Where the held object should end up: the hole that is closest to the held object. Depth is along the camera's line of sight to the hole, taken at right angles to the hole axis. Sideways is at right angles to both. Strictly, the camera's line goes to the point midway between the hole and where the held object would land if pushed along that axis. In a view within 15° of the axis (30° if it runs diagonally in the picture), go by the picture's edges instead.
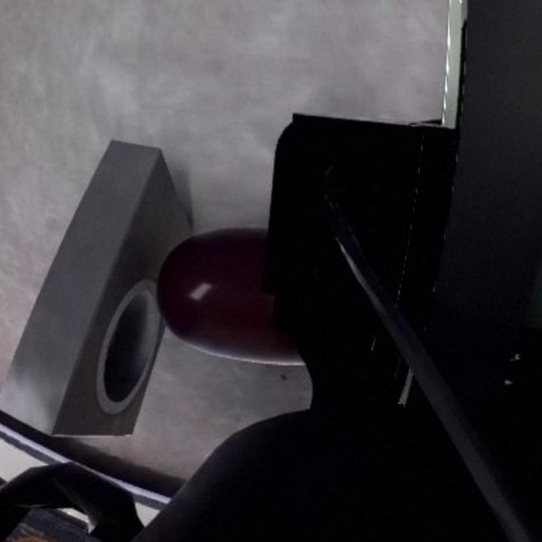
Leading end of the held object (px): (159, 283)
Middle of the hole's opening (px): (132, 348)
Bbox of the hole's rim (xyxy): [103, 291, 155, 402]
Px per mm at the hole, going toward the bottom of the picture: 2.9
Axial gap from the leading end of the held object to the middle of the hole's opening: 4.1 mm
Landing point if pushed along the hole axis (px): (148, 280)
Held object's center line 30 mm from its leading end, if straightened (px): (249, 304)
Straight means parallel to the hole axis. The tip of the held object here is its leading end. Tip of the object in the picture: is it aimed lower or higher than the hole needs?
lower
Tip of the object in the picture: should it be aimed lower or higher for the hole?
higher
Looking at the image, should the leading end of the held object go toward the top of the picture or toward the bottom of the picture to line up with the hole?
Down
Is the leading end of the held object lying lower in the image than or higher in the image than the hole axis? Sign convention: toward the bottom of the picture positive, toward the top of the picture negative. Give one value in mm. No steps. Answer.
-23.6
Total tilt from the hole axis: 4.7 degrees
